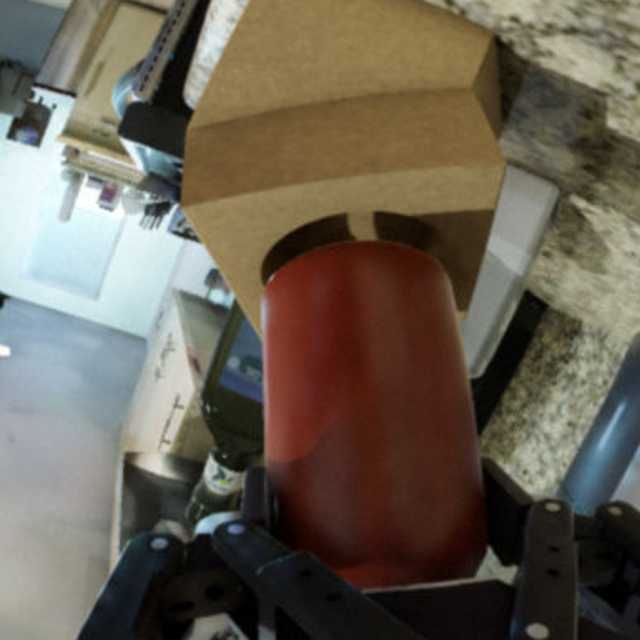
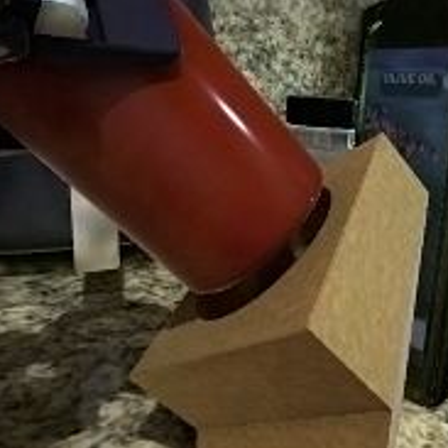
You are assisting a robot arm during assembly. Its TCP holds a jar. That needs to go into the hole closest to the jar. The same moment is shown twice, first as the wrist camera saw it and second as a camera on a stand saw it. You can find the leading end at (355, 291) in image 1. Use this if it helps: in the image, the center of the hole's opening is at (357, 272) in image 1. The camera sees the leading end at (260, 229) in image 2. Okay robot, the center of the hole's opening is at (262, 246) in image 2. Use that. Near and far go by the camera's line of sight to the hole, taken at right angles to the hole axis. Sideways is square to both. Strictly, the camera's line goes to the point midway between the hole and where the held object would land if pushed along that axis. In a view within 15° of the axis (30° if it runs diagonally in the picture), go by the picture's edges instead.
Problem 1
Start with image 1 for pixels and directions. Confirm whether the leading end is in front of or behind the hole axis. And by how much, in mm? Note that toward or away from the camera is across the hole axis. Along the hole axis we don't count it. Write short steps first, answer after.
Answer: Image 1: leading end at (355, 291), hole at (357, 272)
Image 2: leading end at (260, 229), hole at (262, 246)
Let g be the gap along the axis, d the offset away from image 1's camera, and s the offset to the right in image 1
s ≈ -1.7 mm
In image 1 it looks 7.2 mm out along the axis: 0.85 g + 0.53 d = 7.2
In image 2 it looks 4.5 mm across the axis (right is positive): 0.75 d - 0.66 s = 4.5
Solving: g = 5.7 mm, d = 4.5 mm
Answer: 4.5 mm behind
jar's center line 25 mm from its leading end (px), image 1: (362, 351)
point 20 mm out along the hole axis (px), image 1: (364, 318)
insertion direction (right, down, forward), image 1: [-0.03, -0.96, 0.28]
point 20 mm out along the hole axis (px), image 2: (229, 213)
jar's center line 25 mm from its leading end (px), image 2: (218, 186)
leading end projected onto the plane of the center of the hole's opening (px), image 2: (269, 238)
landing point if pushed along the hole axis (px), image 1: (353, 278)
